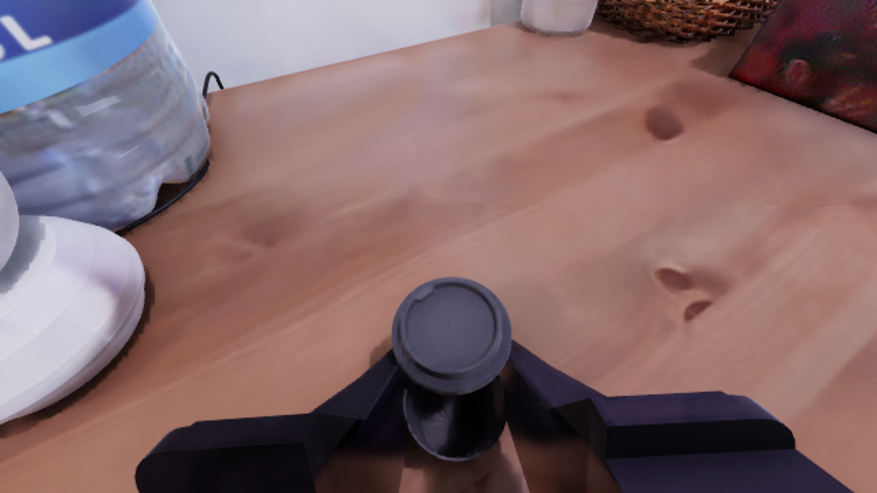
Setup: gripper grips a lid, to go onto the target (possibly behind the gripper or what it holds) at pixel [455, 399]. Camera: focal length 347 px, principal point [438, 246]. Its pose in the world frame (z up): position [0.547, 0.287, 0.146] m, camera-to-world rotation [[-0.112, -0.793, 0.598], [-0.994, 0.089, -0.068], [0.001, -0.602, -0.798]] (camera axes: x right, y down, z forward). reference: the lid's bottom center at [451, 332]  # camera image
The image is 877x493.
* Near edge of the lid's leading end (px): [444, 395]
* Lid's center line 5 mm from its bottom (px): [450, 326]
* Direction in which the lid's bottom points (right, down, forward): [0.06, 0.58, 0.82]
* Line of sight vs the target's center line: 13 degrees
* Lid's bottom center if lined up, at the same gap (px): [456, 393]
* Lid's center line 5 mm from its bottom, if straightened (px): [451, 325]
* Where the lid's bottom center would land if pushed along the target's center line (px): [450, 341]
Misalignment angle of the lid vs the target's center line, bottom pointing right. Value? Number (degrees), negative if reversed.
+3
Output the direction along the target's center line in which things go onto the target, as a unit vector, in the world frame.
[0.00, 0.00, -1.00]
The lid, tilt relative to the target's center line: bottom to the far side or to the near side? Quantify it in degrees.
2 degrees to the far side
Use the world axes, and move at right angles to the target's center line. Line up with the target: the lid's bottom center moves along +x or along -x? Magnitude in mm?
18 mm -x
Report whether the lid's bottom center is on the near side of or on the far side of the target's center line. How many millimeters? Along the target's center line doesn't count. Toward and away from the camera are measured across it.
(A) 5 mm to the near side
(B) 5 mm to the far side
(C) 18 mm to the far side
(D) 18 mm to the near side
C
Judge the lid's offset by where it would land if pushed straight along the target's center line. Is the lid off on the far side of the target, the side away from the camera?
Yes
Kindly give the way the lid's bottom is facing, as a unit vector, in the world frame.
[0.02, -0.07, -1.00]
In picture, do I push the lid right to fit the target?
Yes
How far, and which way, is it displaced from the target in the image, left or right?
3 mm left
